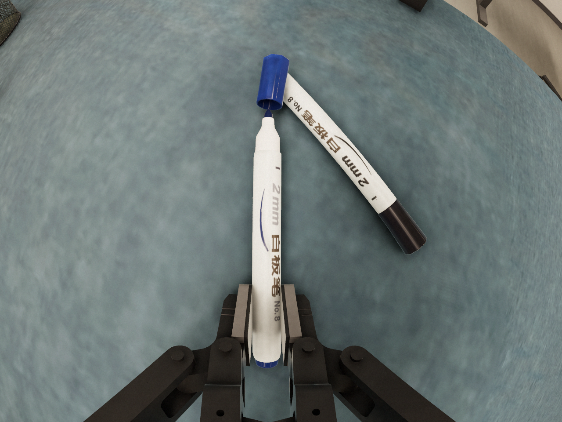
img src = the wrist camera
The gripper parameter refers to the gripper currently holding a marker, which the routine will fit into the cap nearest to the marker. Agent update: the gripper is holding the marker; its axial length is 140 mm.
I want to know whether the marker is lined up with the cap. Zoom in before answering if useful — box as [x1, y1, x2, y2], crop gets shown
[220, 60, 320, 160]
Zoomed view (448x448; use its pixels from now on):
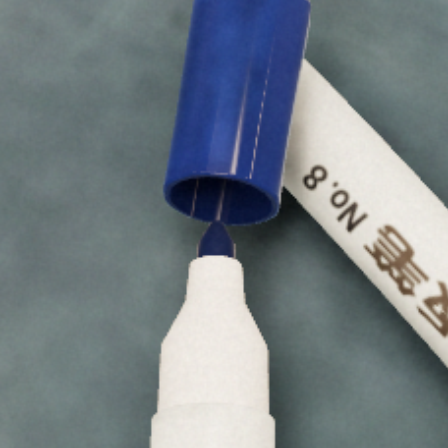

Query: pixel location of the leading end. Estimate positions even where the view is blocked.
[216, 223]

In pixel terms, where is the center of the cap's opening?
[220, 201]

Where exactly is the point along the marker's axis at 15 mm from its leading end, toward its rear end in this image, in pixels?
[214, 333]

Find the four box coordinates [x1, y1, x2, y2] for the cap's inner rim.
[169, 177, 272, 223]

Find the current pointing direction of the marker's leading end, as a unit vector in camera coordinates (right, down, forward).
[0.00, -1.00, 0.08]

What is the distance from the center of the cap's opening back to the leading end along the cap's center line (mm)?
3

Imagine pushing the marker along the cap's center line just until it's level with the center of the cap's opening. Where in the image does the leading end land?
[220, 201]

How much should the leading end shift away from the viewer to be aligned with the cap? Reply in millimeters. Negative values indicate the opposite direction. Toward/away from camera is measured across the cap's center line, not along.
0

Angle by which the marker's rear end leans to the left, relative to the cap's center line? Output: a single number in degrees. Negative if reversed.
-7

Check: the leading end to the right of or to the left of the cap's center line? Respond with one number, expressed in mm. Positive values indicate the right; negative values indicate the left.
0

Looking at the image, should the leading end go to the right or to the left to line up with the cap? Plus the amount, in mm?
0 mm
